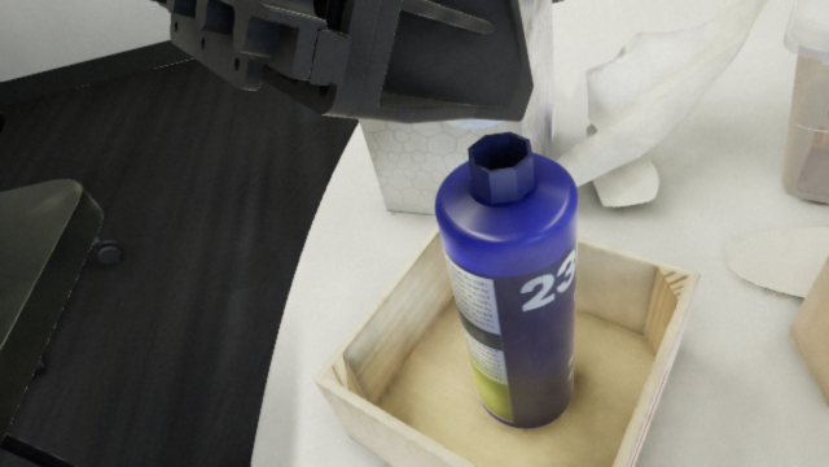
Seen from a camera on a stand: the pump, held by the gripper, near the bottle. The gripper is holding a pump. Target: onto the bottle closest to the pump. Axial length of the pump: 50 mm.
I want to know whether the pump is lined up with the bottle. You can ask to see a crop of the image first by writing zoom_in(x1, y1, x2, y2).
zoom_in(420, 70, 560, 210)
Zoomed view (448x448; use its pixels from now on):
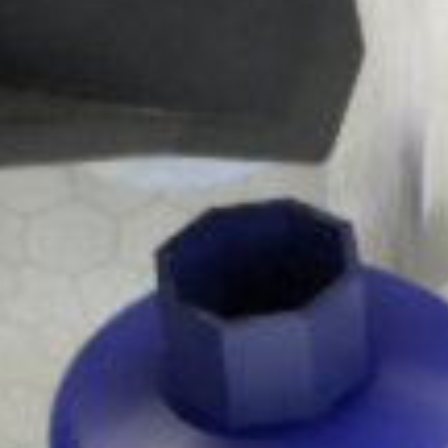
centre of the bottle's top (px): (255, 260)
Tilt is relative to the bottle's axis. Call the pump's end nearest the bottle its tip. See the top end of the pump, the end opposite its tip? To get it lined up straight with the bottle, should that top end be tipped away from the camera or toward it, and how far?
Toward the camera, 2 degrees.
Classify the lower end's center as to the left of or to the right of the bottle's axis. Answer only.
left
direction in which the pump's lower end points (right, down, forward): [0.23, 0.71, 0.66]
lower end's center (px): (197, 116)
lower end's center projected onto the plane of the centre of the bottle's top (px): (205, 189)
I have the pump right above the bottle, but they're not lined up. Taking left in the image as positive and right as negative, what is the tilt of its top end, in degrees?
2°
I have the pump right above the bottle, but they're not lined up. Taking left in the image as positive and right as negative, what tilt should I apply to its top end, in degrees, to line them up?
-2°
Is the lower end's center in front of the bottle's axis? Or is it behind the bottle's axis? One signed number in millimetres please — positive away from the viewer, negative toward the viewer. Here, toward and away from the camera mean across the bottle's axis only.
14
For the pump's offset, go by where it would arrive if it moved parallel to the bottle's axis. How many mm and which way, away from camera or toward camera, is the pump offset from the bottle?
14 mm away from the camera.
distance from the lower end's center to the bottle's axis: 14 mm
